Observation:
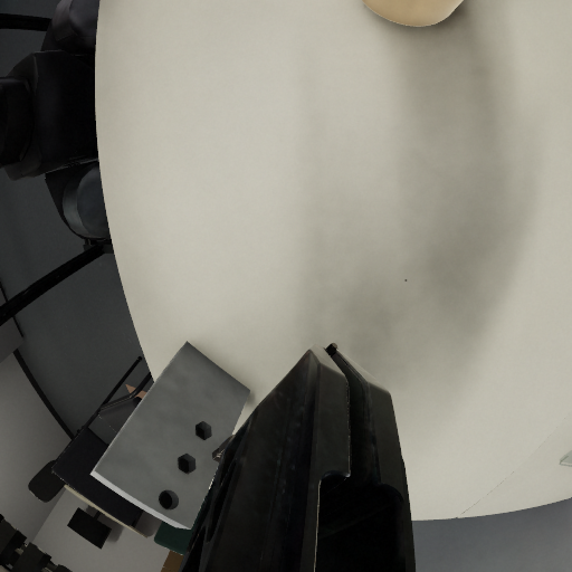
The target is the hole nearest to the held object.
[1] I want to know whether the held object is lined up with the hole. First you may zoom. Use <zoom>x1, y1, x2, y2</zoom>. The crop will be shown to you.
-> <zoom>150, 400, 270, 520</zoom>
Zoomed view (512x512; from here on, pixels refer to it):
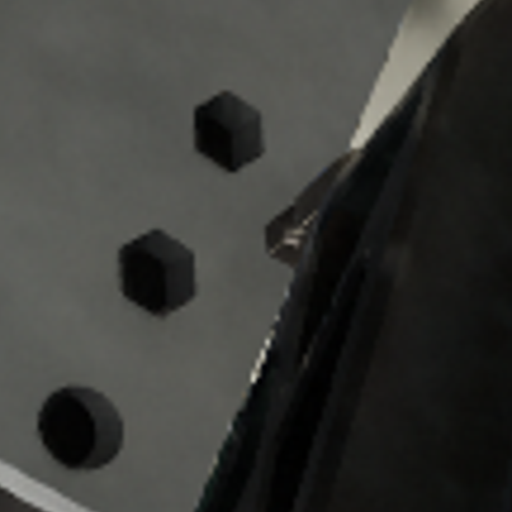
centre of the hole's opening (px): (158, 272)
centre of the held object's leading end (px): (287, 243)
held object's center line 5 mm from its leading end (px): (300, 231)
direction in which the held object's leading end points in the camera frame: [-0.51, 0.72, 0.47]
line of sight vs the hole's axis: 24°
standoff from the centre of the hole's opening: 30 mm
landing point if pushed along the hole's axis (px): (190, 277)
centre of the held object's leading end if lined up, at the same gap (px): (251, 238)
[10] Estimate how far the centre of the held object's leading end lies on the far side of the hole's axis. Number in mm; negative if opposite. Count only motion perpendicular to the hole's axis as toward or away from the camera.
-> 4
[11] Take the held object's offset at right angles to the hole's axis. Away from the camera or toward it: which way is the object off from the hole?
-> away
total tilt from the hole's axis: 10°
